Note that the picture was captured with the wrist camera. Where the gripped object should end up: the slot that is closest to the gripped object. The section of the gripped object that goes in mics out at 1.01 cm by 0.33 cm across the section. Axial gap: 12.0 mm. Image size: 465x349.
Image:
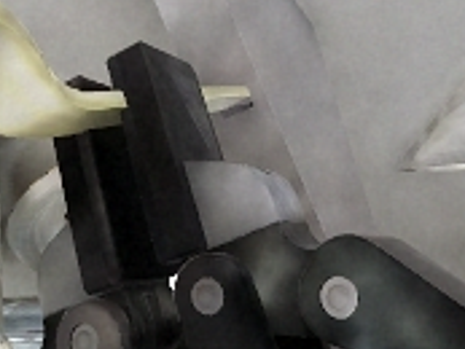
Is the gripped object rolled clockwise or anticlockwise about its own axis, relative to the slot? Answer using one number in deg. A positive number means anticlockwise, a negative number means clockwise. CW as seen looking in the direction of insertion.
+3
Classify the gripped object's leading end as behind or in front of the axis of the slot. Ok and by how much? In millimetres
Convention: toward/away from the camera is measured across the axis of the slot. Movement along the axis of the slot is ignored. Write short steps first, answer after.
Leading end at (234, 98), slot at (235, 106)
Gap along the axis ≈ 12.0 mm
Pushed straight in, it lands at (247, 96)
Its miss has a component of 13.2 px toward the viewer
Scale that way ≈ 3.18 px/mm
Offset = 13.2 / 3.18 = 4.2 mm
=> 4.2 mm in front
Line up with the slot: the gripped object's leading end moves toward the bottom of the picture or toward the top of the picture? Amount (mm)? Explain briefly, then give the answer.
Leading end at (234, 98), slot at (235, 106)
Gap along the axis ≈ 12.0 mm
Pushed straight in, it lands at (247, 96)
Its miss has a component of 8.6 px toward the top of the picture
Scale that way ≈ 3.35 px/mm
Offset = 8.6 / 3.35 = 2.6 mm
=> 2.6 mm down
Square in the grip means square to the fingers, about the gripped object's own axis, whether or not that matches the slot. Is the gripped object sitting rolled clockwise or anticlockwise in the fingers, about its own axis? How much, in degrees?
2° anticlockwise
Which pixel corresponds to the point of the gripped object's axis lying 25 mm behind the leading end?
(202, 101)
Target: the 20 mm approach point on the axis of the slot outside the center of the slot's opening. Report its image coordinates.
(211, 110)
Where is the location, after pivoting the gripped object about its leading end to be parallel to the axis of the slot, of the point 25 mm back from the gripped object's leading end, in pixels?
(200, 102)
